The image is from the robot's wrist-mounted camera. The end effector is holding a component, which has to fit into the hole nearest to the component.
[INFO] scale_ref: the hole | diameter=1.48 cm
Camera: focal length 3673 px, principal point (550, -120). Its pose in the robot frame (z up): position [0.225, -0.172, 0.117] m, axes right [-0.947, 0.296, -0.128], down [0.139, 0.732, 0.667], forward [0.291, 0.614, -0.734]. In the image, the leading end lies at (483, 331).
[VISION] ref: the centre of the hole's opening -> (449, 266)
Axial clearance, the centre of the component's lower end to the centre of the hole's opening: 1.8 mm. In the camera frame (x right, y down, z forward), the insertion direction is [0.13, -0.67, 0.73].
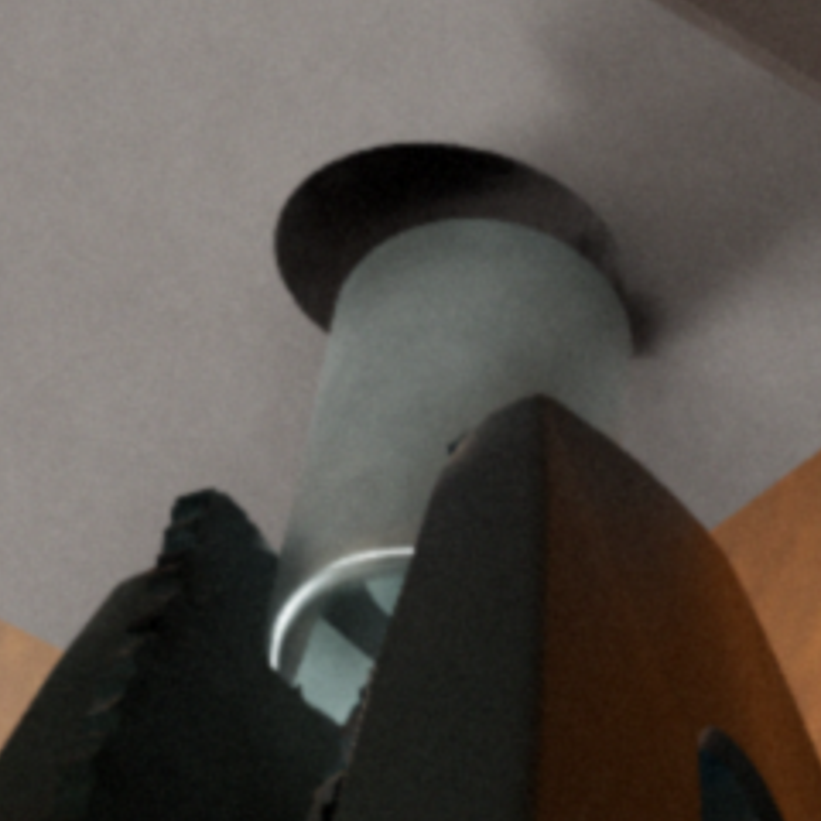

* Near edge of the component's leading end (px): (506, 213)
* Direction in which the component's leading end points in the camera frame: [0.09, -0.51, 0.85]
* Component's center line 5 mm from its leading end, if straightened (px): (466, 425)
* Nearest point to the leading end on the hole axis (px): (443, 298)
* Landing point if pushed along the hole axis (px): (489, 299)

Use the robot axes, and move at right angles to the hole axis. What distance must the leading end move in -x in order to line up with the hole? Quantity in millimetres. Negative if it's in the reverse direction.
-1

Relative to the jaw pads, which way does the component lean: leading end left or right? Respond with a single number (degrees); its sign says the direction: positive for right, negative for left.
0

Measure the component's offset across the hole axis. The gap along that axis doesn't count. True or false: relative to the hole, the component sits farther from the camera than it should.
True

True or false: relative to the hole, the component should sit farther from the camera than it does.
False

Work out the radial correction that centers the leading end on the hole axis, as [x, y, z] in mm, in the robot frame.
[1.0, -2.2, 0.0]

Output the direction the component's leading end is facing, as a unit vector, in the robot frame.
[0.09, 0.17, -0.98]

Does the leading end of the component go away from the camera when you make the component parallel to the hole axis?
No

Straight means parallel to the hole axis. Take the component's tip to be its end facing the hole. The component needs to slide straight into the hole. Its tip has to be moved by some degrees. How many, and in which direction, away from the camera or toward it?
11 degrees, toward the camera.
